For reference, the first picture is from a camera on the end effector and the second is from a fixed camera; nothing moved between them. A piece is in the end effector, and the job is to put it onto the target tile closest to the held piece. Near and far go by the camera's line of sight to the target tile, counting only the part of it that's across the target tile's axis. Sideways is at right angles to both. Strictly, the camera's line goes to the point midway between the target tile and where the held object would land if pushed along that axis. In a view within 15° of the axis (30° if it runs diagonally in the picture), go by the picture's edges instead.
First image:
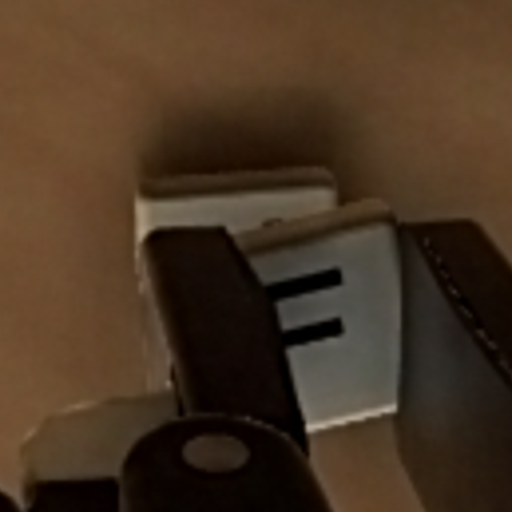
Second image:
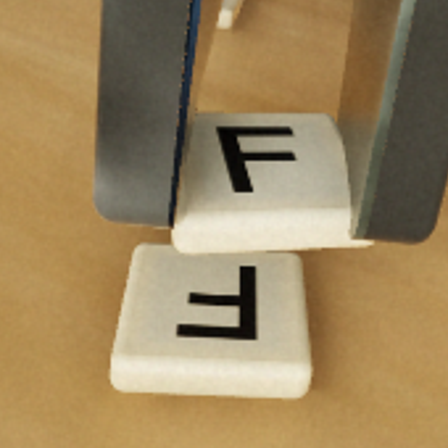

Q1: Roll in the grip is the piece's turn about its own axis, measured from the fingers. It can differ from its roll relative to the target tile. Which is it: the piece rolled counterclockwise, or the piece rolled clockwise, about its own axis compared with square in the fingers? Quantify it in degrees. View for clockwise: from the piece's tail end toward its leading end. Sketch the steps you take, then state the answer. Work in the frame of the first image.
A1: Across its leading end, its midline runs from (195, 339) to (405, 288)
Square in the fingers, that would run from (193, 318) to (407, 309)
So it's rolled about 13° counterclockwise
Answer: 13° counterclockwise

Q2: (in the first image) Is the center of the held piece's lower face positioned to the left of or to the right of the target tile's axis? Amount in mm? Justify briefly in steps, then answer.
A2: Leading end at (300, 314), target tile at (242, 279)
Gap along the axis ≈ 12.1 mm
Pushed straight on, it lands at (275, 260)
Its miss has a component of 38.2 px right
Scale that way ≈ 10.75 px/mm
Offset = 38.2 / 10.75 = 3.6 mm
Answer: 3.6 mm right

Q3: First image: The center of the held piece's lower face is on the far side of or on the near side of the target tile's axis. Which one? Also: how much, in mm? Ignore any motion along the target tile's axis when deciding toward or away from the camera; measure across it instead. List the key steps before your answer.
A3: The first image: leading end at (300, 314), target tile at (242, 279)
The second image: leading end at (261, 192), target tile at (217, 298)
Let g be the gap along the axis, d the offset away from the first image's camera, and s the offset to the right in the first image
s ≈ 3.6 mm
In the first image it looks 4.6 mm out along the axis: 0.42 g + 0.91 d - 0.02 s = 4.6
In the second image it looks 10.3 mm out along the axis: 0.76 g - 0.61 d + 0.25 s = 10.3
Solving: g = 12.0 mm, d = -0.4 mm
Answer: 0.4 mm to the near side

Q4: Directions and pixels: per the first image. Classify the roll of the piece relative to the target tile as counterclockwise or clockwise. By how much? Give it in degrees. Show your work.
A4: Across its leading end, its midline runs from (195, 339) to (405, 288)
Matched to the target tile, that would run from (193, 322) to (407, 305)
So it's rolled about 10° counterclockwise
Answer: 10° counterclockwise

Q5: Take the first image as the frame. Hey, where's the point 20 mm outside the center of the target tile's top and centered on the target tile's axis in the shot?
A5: (280, 374)

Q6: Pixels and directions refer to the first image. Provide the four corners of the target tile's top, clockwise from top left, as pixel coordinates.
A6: (136, 191), (340, 176), (345, 364), (145, 379)

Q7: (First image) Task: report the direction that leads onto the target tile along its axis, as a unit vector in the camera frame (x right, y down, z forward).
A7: [-0.02, -0.24, 0.97]

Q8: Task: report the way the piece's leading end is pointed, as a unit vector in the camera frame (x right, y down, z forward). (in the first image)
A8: [-0.03, -0.27, 0.96]

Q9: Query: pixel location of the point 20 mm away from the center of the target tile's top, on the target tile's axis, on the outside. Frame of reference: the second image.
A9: (235, 127)

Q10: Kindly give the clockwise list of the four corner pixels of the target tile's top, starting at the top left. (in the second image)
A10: (134, 236), (303, 247), (315, 373), (107, 364)

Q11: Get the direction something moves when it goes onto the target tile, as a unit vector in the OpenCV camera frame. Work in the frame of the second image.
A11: [-0.14, 0.89, 0.44]

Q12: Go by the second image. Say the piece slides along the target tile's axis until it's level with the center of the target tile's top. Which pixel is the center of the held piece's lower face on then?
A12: (248, 290)
